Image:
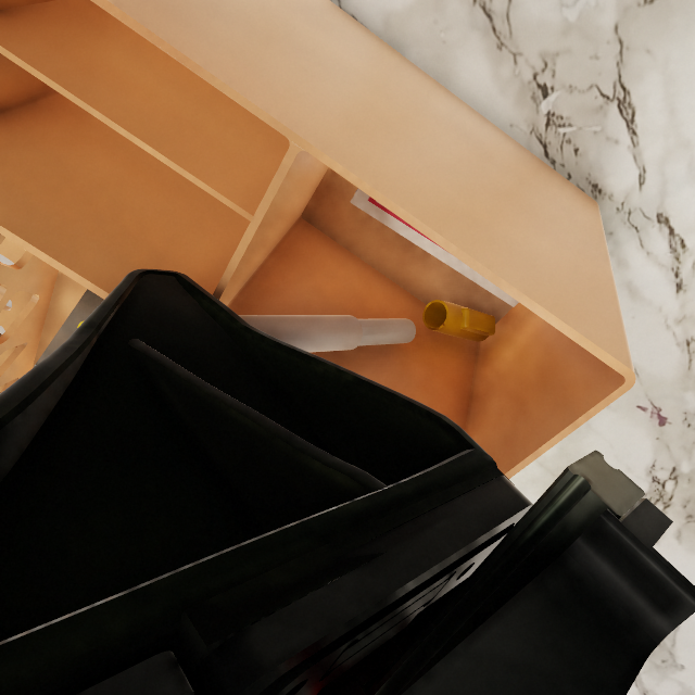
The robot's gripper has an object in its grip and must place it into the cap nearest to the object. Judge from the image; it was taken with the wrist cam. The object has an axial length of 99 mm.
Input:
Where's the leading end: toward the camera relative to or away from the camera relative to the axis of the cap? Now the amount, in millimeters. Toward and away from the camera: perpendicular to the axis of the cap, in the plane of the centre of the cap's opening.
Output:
Away, 3.4 mm
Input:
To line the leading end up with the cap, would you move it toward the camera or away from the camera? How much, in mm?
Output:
Toward, 3.4 mm
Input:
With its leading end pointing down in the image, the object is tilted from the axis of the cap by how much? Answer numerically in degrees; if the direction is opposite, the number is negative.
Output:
-9
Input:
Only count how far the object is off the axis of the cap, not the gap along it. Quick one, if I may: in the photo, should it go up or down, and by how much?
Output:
Up, 7.1 mm
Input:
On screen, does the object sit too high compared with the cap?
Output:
No
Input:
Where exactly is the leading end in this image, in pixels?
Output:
(405, 330)
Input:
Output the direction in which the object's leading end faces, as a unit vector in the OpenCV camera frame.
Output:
[0.68, -0.04, 0.74]
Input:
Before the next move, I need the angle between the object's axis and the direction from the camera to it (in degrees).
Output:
37 degrees
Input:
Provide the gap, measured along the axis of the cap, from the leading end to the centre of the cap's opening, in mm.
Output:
8.4 mm
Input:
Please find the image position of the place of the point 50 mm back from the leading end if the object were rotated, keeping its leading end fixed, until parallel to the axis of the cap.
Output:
(287, 303)
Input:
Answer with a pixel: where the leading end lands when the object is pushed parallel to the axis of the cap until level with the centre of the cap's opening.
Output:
(421, 334)
